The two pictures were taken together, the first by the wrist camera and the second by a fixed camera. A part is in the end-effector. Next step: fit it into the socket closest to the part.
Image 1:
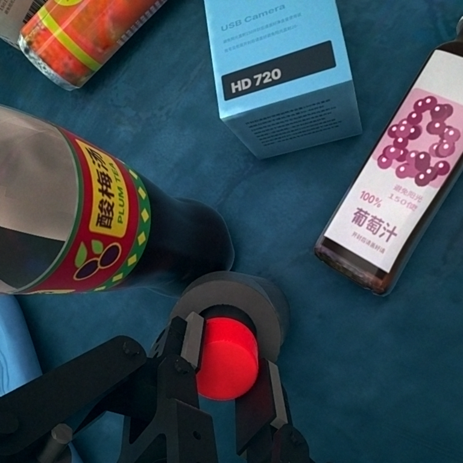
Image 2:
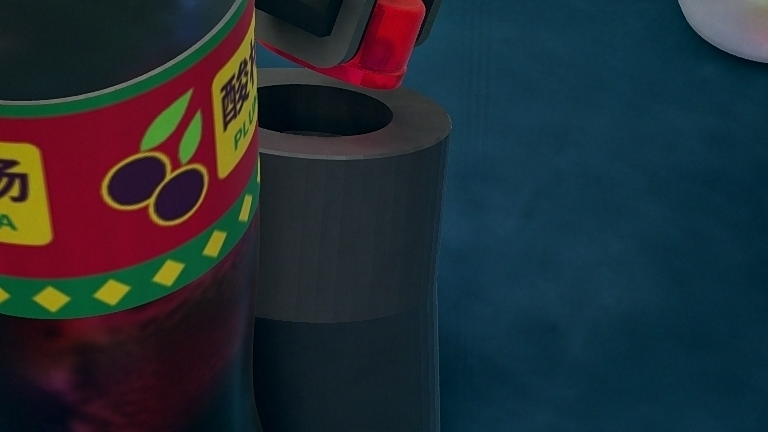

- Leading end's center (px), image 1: [222, 348]
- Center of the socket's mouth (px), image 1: [223, 337]
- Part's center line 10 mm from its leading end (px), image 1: [221, 362]
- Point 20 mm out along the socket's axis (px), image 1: [222, 351]
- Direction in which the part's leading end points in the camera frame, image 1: [0.02, -0.31, 0.95]
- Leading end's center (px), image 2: [324, 56]
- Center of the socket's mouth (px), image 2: [311, 109]
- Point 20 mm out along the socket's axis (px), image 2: [318, 9]
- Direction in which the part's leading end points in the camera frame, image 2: [-0.35, 0.89, 0.28]
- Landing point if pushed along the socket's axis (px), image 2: [320, 110]
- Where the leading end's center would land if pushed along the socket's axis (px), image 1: [222, 341]
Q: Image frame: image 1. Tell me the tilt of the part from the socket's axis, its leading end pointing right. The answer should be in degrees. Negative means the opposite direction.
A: 0
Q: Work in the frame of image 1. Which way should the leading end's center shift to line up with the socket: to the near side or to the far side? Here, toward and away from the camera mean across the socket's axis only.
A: Near side
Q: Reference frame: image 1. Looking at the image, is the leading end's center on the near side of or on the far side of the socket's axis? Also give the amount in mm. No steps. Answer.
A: 1.7 mm to the far side
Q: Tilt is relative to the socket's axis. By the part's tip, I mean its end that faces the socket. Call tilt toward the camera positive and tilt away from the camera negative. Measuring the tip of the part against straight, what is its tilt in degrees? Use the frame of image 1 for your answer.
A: +16°
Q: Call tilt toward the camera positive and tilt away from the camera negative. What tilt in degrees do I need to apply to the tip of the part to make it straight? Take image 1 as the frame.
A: -16°
